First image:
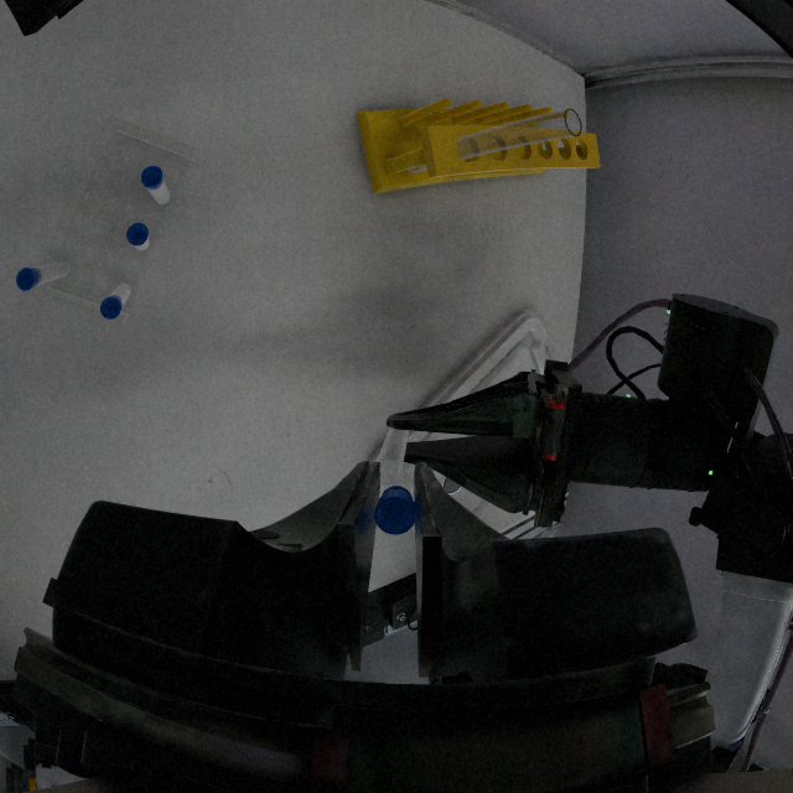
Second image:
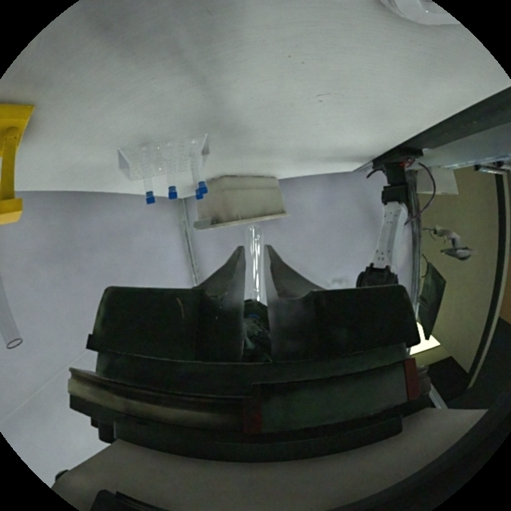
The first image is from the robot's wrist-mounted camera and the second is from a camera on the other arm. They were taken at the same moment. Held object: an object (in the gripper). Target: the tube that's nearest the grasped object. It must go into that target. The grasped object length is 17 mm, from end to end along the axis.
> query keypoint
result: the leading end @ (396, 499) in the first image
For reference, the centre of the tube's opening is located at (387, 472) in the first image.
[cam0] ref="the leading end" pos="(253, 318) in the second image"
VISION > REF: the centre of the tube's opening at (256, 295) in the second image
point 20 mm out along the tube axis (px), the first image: (381, 492)
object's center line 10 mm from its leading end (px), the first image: (395, 508)
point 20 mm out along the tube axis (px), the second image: (256, 306)
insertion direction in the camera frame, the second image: [-0.02, -0.69, -0.73]
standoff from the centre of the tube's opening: 0.0313 m
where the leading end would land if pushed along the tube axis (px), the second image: (252, 301)
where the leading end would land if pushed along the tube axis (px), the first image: (403, 466)
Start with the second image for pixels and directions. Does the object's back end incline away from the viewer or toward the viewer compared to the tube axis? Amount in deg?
Hard to tell from this view: somewhere between 24° toward and 5° away. I'd look again from closer, or from another side.
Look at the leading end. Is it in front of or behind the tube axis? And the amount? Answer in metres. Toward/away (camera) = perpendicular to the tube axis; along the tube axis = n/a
0.0065 m in front
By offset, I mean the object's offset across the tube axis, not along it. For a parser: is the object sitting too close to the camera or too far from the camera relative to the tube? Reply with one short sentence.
It is too close to the camera.
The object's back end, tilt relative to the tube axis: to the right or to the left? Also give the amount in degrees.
Can't tell exactly from this view: probably between 18° left and 11° right. A closer look or another angle would help.
